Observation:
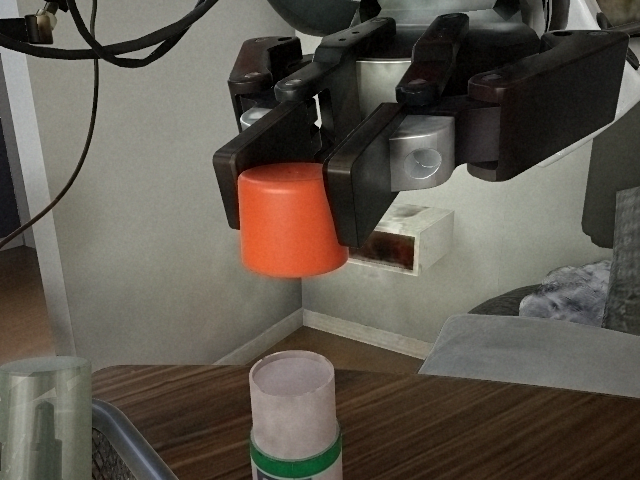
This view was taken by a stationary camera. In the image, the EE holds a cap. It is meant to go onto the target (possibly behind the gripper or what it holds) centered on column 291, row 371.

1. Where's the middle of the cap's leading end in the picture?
(295, 257)

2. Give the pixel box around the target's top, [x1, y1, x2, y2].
[249, 350, 334, 397]

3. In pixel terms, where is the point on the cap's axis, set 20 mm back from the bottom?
(292, 178)

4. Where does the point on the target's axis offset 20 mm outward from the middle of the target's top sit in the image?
(287, 305)

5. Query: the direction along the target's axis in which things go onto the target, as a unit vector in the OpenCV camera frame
[0.03, 0.95, 0.31]

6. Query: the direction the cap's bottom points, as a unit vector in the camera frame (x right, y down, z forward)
[0.02, 0.95, 0.31]

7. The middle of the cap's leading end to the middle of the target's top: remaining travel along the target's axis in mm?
34.3 mm

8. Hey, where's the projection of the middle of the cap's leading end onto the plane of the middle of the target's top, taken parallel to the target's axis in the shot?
(301, 378)

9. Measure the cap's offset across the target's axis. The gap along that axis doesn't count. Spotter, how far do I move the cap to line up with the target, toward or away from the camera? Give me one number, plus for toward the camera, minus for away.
-3.4 mm

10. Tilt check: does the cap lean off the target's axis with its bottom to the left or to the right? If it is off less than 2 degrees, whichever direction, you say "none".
none
